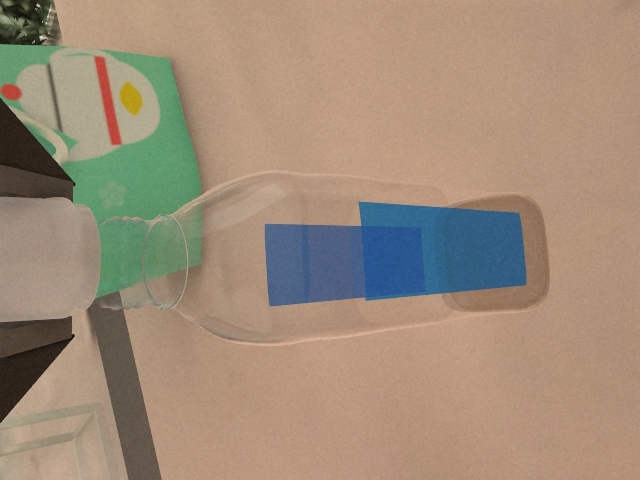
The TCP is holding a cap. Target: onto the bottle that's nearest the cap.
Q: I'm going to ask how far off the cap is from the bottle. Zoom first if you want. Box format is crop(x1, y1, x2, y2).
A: crop(0, 170, 180, 350)
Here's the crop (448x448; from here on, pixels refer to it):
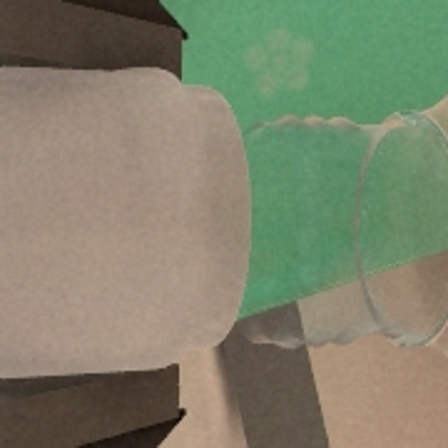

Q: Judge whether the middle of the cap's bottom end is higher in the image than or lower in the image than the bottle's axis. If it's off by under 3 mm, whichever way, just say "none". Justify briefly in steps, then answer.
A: Leading end at (206, 217), bottle at (274, 232)
Gap along the axis ≈ 7.6 mm
Pushed straight on, it lands at (275, 216)
Its miss has a component of 15.9 px up in the image
Scale that way ≈ 8.73 px/mm
Offset = 15.9 / 8.73 = 1.8 mm
=> none

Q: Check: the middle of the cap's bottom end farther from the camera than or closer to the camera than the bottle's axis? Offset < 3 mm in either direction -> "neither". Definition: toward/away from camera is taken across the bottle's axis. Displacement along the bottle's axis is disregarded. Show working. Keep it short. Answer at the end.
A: Leading end at (206, 217), bottle at (274, 232)
Gap along the axis ≈ 7.6 mm
Pushed straight on, it lands at (275, 216)
Its miss has a component of 1.2 px closer to the camera
Scale that way ≈ 3.19 px/mm
Offset = 1.2 / 3.19 = 0.4 mm
=> neither

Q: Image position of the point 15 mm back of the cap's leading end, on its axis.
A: (56, 219)

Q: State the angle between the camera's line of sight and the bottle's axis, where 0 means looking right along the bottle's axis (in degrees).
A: 70°

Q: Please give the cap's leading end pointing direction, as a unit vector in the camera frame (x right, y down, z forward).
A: [0.76, 0.00, 0.65]
